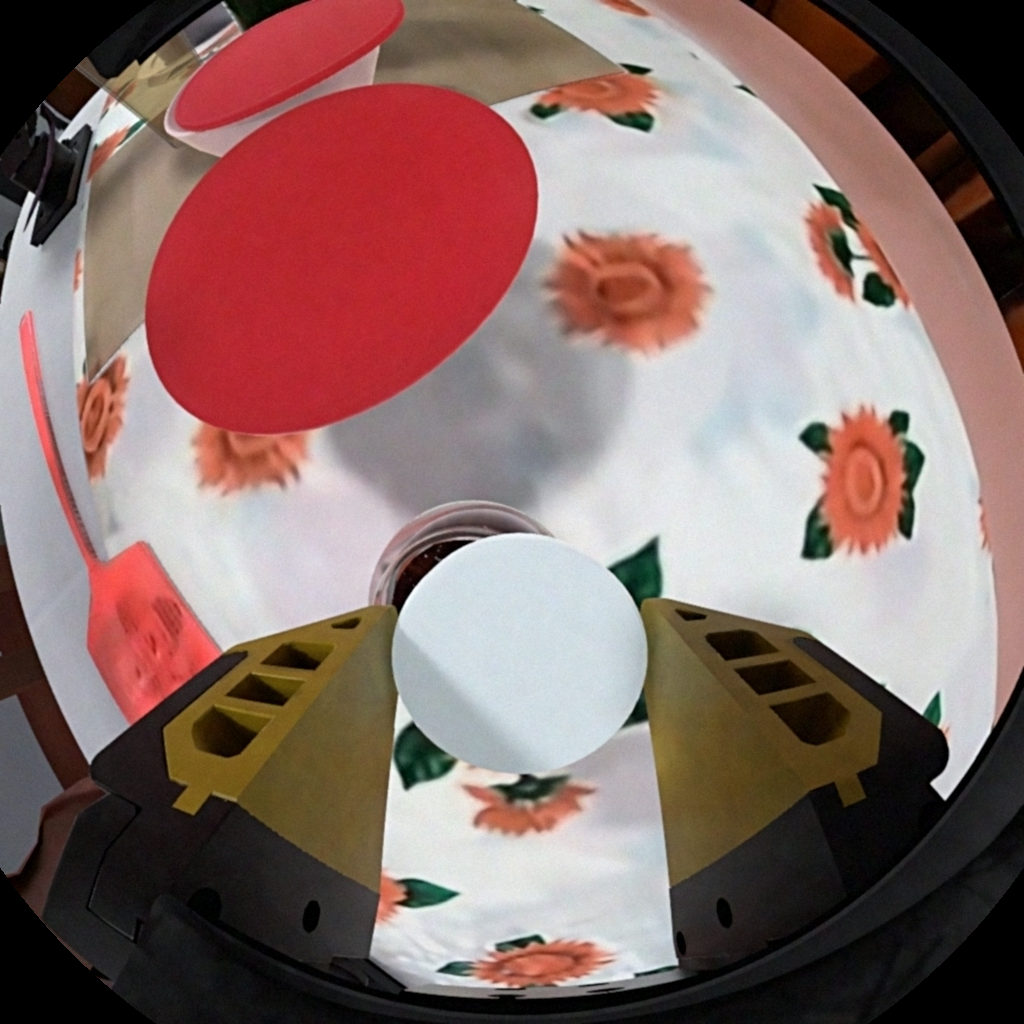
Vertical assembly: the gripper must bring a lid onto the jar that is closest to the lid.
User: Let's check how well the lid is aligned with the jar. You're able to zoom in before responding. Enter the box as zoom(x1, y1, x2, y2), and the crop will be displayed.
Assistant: zoom(330, 350, 830, 850)
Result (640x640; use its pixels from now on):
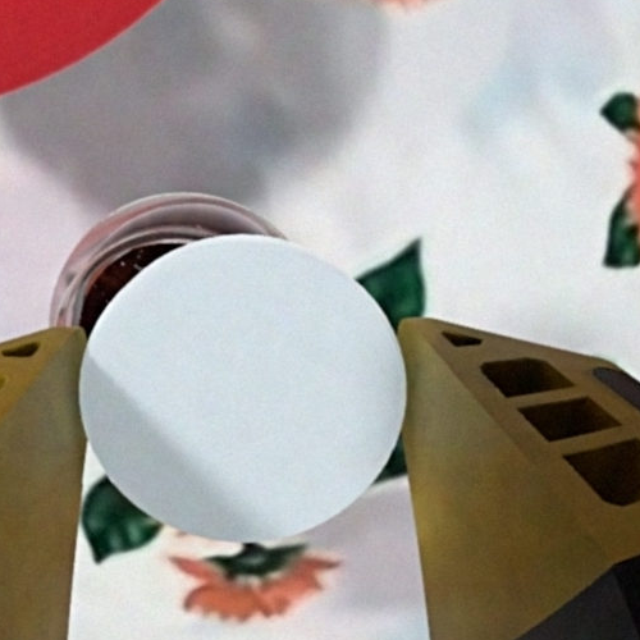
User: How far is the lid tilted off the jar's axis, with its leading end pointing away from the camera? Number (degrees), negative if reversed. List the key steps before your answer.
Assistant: Leading end at (242, 387)
10 mm back along its center line: (243, 406)
If it were straight, that would be at (242, 407)
The difference has a component of 0.5 px towards the camera
At about 5.48 px/mm, that's 0.5 / 5.48 = 0.1 mm
Its rear end leans asin(0.1 / 10) = 1° that way, so its leading end points away from the camera
=> 1
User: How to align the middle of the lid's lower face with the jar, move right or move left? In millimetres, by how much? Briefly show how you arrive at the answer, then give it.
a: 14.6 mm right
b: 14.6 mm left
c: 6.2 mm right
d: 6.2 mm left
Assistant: Leading end at (242, 387), jar at (171, 357)
Gap along the axis ≈ 9.7 mm
Pushed straight on, it lands at (242, 371)
Its miss has a component of 72.6 px right
Scale that way ≈ 4.97 px/mm
Offset = 72.6 / 4.97 = 14.6 mm
=> b
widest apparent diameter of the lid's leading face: 299 px
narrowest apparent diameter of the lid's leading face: 279 px
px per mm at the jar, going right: 4.9
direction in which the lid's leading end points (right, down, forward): [0.01, -0.01, 1.00]
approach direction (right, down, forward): [0.02, -0.02, 1.00]
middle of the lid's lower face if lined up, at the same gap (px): (164, 372)
